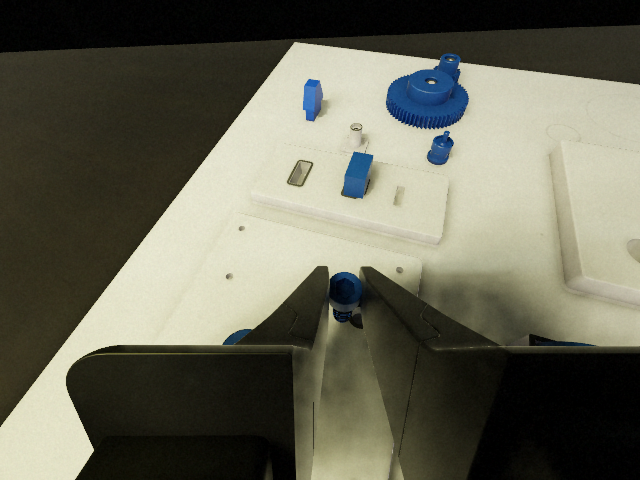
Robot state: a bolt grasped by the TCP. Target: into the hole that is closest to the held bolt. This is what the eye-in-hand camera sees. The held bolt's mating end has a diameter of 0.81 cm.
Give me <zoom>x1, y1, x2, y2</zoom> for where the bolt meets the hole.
<zoom>290, 260, 390, 360</zoom>
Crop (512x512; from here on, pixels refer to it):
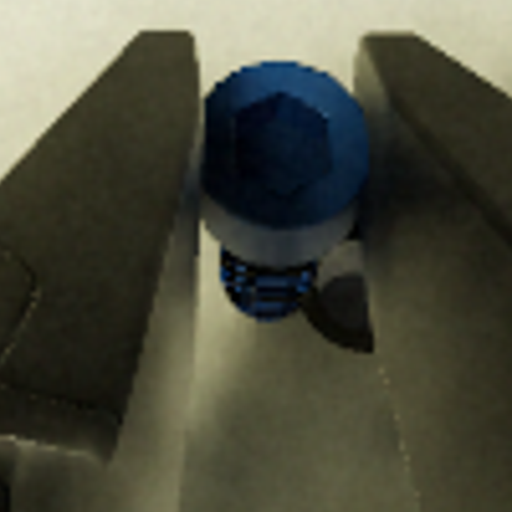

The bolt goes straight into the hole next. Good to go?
No. Shift the bolt 9 mm right and 5 mm farther from the camera. Then guide it straight in.

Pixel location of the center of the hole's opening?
(364, 283)

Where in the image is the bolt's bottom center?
(266, 273)

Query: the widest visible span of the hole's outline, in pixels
99 px

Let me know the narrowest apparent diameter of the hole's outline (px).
92 px

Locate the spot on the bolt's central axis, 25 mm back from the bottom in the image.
(278, 159)

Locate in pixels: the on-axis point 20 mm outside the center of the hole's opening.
(385, 202)

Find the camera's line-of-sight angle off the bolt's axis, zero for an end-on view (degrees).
18.3°

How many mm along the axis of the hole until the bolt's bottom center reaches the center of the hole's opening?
12 mm

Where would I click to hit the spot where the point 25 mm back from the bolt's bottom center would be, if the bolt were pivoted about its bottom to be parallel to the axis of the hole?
(277, 155)

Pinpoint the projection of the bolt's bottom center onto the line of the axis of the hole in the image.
(376, 238)

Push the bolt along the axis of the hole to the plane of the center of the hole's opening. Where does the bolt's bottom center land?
(262, 317)
